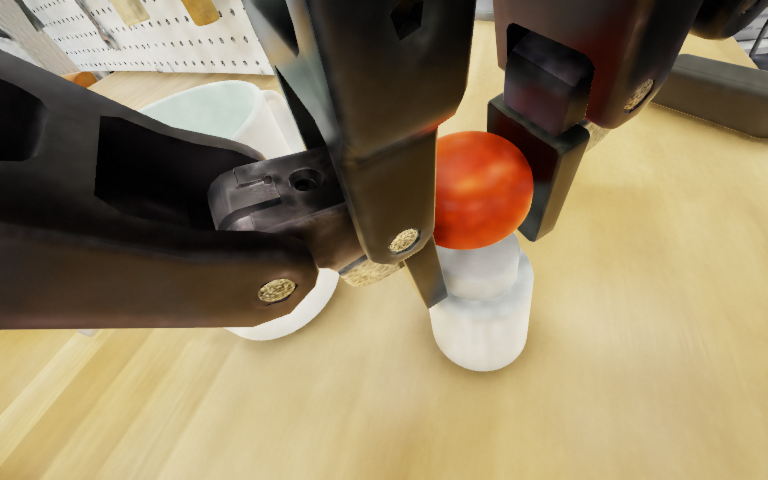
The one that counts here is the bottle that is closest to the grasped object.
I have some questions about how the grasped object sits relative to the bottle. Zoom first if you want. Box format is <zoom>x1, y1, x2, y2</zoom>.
<zoom>340, 100, 570, 330</zoom>
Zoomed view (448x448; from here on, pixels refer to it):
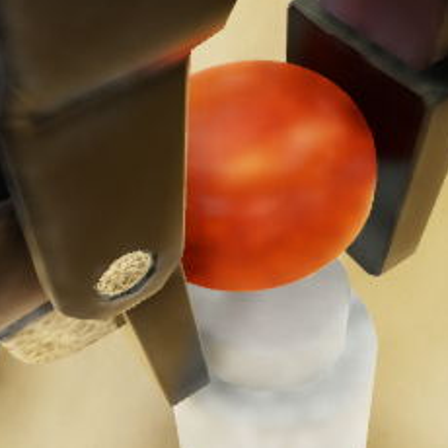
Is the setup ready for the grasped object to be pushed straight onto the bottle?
Not yet. Swing the grasped object's upper end 10° away from the camera, pivoting on its lower end. Move the grasped object 2.1 mm right and 4.7 mm towards the camera. Then push it straight on.
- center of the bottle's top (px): x=263, y=284
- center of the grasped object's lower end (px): x=241, y=188
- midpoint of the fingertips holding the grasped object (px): x=254, y=283
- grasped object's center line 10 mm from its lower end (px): x=238, y=134
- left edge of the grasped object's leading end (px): x=124, y=198
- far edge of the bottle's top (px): x=259, y=224
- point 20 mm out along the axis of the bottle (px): x=259, y=173
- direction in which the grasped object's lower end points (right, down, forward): [0.26, 0.49, 0.83]
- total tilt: 10°
